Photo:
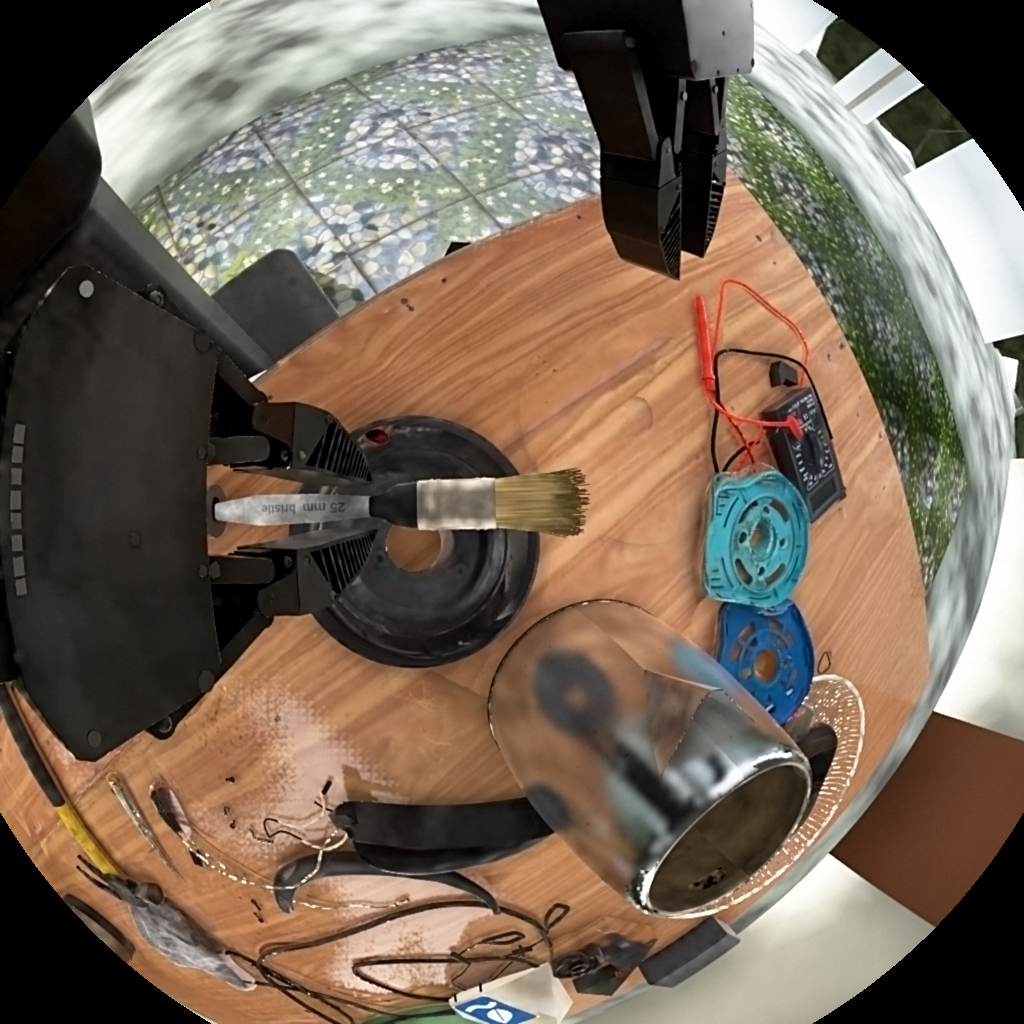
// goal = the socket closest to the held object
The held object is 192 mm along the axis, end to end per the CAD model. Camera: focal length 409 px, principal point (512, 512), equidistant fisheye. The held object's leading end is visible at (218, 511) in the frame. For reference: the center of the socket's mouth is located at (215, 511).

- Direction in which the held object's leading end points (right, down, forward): [-1.00, 0.02, 0.03]
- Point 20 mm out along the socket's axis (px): (245, 510)
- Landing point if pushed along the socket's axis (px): (210, 511)
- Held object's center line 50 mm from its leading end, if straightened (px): (300, 509)
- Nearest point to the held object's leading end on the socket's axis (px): (224, 510)
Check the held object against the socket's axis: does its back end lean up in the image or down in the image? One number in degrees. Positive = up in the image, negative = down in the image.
1
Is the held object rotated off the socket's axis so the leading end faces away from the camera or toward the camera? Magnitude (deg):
Away, 14°
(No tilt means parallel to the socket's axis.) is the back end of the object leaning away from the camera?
no
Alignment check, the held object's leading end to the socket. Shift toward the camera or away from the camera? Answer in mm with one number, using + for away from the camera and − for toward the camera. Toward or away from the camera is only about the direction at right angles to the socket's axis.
7.0
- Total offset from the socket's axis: 7.0 mm
